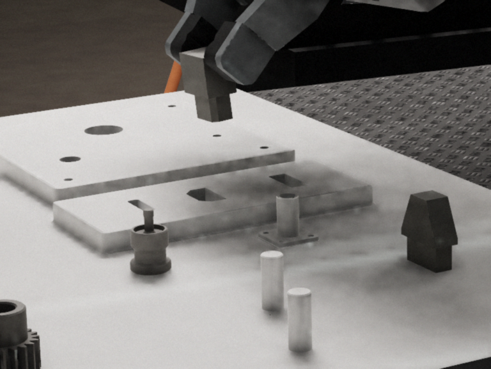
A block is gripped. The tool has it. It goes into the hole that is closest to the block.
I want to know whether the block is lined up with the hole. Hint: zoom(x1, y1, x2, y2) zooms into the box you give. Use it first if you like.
zoom(110, 10, 340, 240)
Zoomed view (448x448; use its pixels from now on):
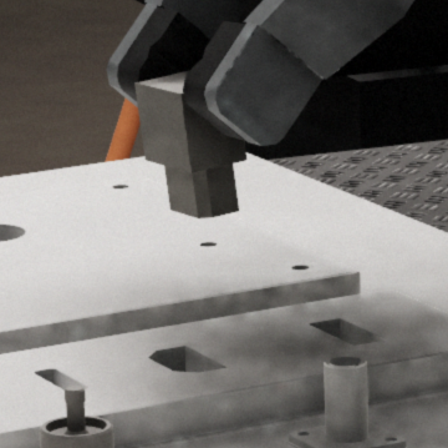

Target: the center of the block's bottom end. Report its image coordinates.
x=202, y=209

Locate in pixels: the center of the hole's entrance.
x=183, y=359

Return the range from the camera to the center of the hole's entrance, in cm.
74.2 cm

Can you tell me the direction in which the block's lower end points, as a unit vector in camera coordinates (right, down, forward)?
[0.13, 0.96, 0.25]

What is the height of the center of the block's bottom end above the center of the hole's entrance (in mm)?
30.9 mm

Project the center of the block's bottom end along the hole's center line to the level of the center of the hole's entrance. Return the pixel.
x=207, y=359

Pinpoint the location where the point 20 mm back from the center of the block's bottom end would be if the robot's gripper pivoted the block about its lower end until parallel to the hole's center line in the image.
x=199, y=110

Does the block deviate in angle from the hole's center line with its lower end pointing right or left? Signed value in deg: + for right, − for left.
+5.7

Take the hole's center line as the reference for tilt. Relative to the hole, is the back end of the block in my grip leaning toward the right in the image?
No

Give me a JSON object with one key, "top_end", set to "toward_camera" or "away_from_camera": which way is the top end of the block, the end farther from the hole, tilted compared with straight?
{"top_end": "away_from_camera"}

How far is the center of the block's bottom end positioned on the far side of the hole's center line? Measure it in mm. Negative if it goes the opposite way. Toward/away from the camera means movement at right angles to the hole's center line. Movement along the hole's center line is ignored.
-0.5

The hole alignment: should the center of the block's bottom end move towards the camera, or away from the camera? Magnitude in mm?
away, 0.5 mm

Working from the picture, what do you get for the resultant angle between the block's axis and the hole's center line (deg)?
5.9 deg
